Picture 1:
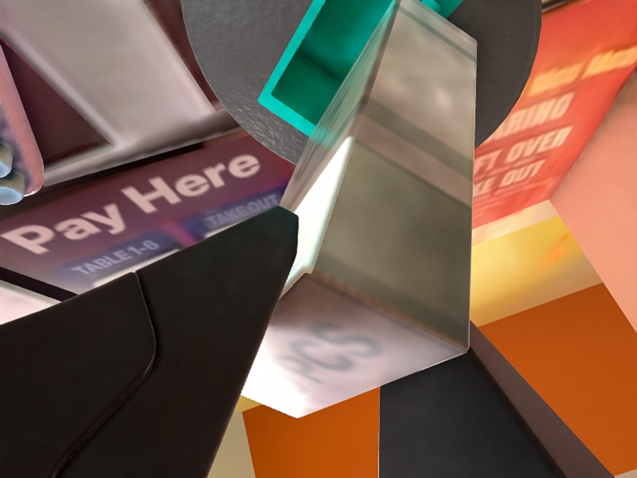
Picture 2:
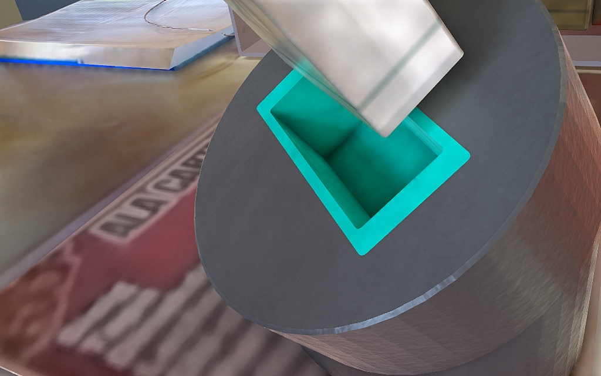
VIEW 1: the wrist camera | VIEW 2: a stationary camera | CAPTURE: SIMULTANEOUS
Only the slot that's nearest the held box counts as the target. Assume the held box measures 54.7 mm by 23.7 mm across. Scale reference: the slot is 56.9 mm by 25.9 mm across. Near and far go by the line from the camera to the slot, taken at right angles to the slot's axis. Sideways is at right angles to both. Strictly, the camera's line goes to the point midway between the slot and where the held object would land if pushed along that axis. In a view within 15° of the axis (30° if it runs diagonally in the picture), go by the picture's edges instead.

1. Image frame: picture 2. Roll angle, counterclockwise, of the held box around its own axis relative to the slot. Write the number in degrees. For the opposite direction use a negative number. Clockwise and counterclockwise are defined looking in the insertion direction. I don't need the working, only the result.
5

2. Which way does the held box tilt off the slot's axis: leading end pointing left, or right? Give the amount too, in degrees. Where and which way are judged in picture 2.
0 deg

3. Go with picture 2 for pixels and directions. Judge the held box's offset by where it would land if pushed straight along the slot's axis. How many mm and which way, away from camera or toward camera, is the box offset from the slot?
3.1 mm away from the camera.

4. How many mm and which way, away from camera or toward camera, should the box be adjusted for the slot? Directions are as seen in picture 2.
3.1 mm toward the camera.

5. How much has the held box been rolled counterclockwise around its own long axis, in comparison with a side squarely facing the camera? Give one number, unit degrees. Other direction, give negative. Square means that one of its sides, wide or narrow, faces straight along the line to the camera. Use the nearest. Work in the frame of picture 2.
10

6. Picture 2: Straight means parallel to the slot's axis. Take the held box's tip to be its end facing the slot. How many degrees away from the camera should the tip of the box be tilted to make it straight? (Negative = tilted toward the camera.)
4°

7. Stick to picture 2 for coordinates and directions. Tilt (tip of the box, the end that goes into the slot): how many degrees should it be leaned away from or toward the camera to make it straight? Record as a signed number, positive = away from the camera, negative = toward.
4°

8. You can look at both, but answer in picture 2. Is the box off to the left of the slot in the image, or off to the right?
It's off to the right.

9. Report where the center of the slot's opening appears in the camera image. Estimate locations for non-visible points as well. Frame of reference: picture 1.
[343, 57]

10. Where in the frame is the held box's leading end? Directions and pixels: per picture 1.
[379, 98]

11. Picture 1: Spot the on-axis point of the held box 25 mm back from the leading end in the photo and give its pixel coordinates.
[364, 150]

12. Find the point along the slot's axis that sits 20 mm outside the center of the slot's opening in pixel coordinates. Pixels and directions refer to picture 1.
[324, 95]

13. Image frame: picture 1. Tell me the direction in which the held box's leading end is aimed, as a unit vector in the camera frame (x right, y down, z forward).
[0.25, -0.75, 0.62]

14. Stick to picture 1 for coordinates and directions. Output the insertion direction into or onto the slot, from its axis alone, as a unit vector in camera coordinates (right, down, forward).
[0.29, -0.78, 0.56]

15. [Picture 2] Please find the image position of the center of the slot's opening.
[343, 127]

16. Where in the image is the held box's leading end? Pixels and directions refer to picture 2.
[360, 58]

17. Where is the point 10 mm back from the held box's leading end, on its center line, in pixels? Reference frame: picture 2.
[337, 31]

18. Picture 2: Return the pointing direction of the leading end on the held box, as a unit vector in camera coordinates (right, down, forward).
[0.62, 0.50, 0.61]

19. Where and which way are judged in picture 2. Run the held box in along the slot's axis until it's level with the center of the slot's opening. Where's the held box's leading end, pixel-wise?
[380, 81]

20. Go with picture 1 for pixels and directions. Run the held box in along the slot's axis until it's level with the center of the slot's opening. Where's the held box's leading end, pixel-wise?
[386, 80]

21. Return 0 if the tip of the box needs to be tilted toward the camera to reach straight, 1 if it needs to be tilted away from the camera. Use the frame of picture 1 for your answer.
0

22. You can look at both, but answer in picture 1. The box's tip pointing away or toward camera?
away
